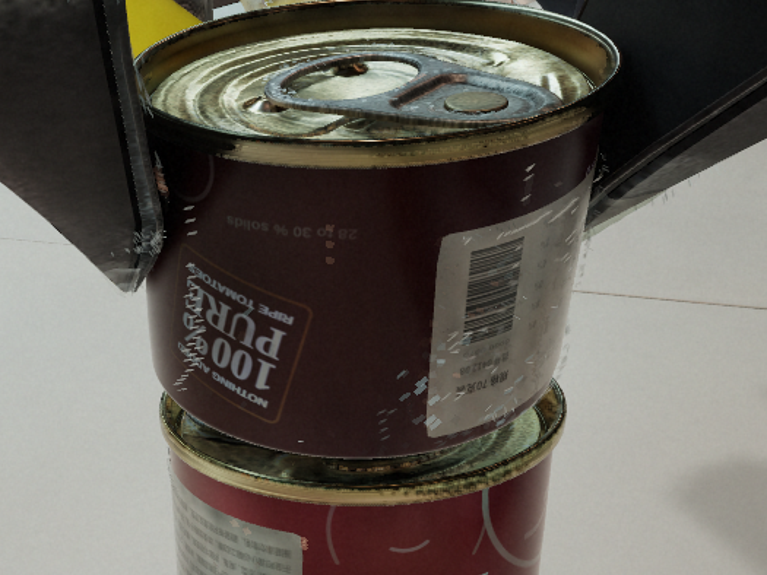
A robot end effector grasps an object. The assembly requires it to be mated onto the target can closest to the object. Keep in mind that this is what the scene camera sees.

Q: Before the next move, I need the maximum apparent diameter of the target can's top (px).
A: 410
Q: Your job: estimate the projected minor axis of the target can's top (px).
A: 162
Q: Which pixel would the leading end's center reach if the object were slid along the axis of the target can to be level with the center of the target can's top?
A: [349, 401]
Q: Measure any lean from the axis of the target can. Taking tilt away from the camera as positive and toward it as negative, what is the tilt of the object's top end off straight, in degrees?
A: -7.9°
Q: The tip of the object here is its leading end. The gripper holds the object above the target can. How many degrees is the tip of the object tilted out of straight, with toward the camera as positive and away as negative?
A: -7.9°
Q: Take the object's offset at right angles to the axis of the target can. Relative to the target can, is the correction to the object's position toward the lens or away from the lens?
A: Away from the lens
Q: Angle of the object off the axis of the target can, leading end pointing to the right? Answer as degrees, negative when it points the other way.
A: -2.2
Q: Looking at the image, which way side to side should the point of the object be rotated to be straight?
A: Right
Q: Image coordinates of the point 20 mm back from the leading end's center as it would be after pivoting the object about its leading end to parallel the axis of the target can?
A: [352, 208]
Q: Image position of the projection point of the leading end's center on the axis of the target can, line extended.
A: [355, 349]
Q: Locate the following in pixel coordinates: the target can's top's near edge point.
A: [353, 487]
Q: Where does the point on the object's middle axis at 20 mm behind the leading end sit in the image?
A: [358, 216]
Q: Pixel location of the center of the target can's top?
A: [354, 393]
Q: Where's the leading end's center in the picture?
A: [350, 357]
